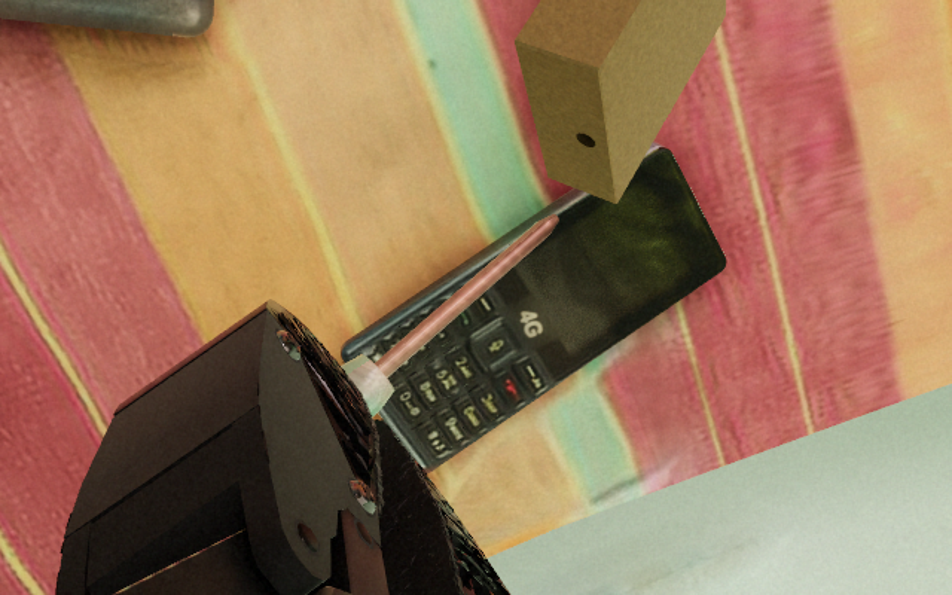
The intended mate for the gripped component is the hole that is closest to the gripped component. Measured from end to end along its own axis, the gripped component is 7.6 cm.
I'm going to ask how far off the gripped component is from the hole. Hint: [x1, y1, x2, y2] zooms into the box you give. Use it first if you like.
[410, 110, 650, 350]
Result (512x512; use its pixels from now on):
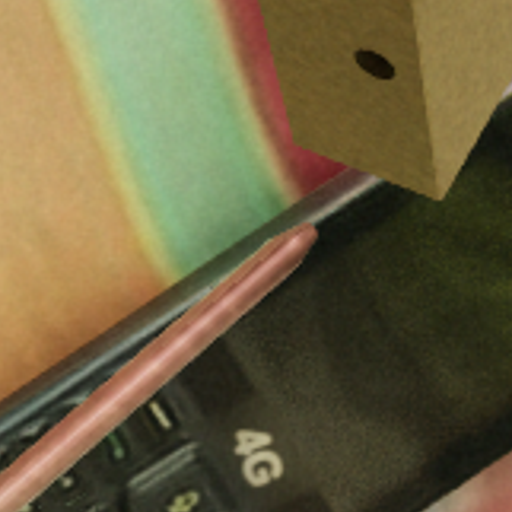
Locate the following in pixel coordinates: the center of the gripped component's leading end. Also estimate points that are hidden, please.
[311, 229]
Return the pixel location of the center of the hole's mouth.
[374, 64]
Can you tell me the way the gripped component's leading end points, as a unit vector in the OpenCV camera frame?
[0.72, -0.63, 0.28]
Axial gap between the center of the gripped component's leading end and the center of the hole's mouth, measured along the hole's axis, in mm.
20.5 mm
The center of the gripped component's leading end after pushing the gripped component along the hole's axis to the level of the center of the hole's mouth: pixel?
[404, 73]
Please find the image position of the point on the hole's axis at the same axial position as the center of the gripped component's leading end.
[281, 219]
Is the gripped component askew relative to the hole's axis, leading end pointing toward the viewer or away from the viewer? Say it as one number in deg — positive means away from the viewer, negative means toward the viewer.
1
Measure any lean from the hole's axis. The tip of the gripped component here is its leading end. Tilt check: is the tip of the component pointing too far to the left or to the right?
right
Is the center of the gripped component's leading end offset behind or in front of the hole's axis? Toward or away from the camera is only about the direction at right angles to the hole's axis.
In front
